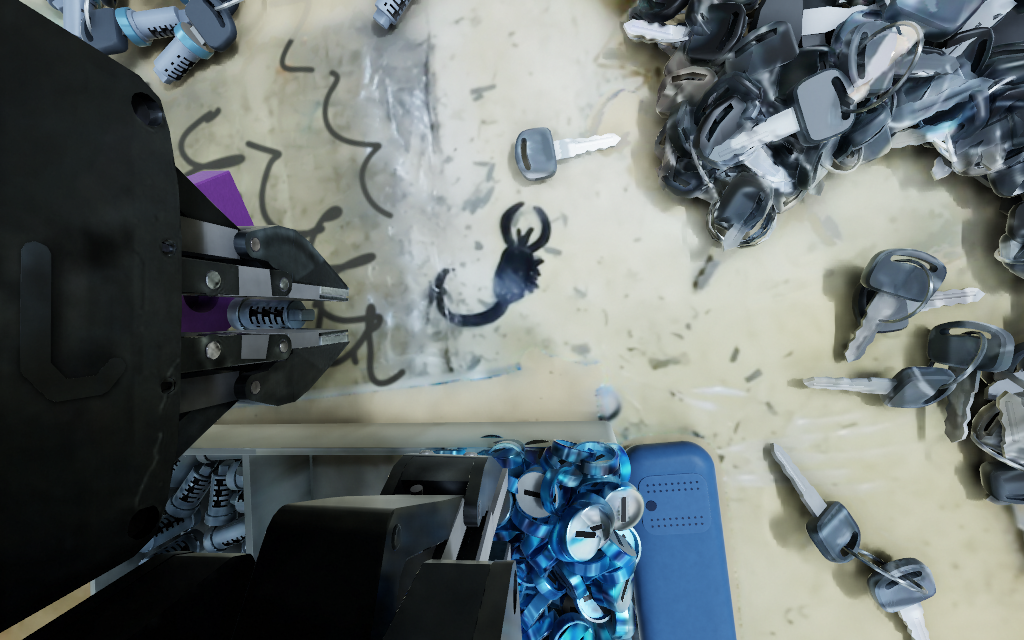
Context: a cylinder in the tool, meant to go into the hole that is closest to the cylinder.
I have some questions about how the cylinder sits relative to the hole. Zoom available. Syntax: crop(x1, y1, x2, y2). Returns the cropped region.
crop(120, 210, 360, 450)
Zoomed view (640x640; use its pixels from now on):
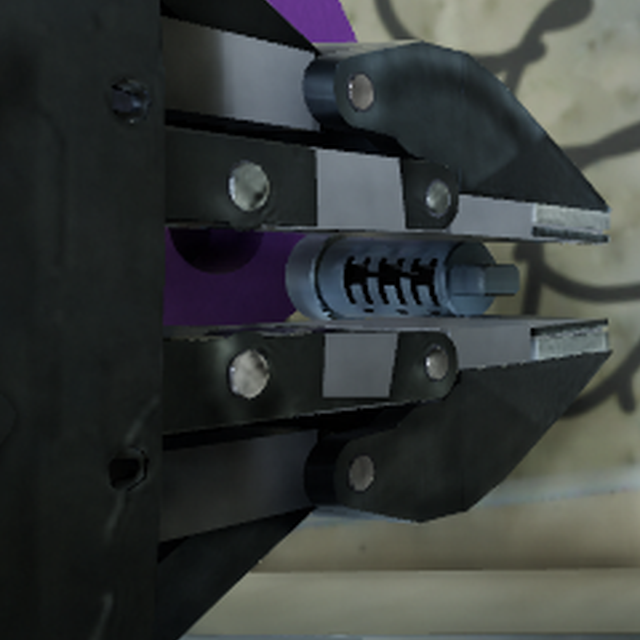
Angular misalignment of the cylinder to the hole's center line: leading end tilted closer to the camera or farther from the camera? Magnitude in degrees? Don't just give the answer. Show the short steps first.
Leading end at (323, 276)
30 mm back along its center line: (496, 280)
If it were straight, that would be at (501, 281)
The difference has a component of 5.0 px closer to the camera
At about 4.19 px/mm, that's 5.0 / 4.19 = 1.2 mm
Its rear end leans asin(1.2 / 30) = 2° that way, so its leading end points farther from the camera
So: farther, 2°
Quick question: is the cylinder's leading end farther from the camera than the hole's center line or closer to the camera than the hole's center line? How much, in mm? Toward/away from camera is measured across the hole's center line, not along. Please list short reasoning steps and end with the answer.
Leading end at (323, 276), hole at (218, 221)
Gap along the axis ≈ 23.1 mm
Pushed straight in, it lands at (192, 272)
Its miss has a component of 25.8 px closer to the camera
Scale that way ≈ 5.7 px/mm
Offset = 25.8 / 5.7 = 4.5 mm
So: closer, 4.5 mm
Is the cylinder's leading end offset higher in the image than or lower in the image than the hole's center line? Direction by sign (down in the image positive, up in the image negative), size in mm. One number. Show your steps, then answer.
Leading end at (323, 276), hole at (218, 221)
Gap along the axis ≈ 23.1 mm
Pushed straight in, it lands at (192, 272)
Its miss has a component of 51.8 px down in the image
Scale that way ≈ 6.17 px/mm
Offset = 51.8 / 6.17 = 8.4 mm
So: 8.4
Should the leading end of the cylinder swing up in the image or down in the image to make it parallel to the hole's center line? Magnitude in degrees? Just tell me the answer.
0°
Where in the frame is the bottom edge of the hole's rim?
(218, 274)
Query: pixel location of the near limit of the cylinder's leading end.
(282, 276)
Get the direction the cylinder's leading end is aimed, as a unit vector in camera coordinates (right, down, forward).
[-0.99, -0.02, 0.16]
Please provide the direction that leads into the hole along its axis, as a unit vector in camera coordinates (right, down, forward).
[-0.99, -0.03, 0.12]
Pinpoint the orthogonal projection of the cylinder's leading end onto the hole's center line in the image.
(347, 224)
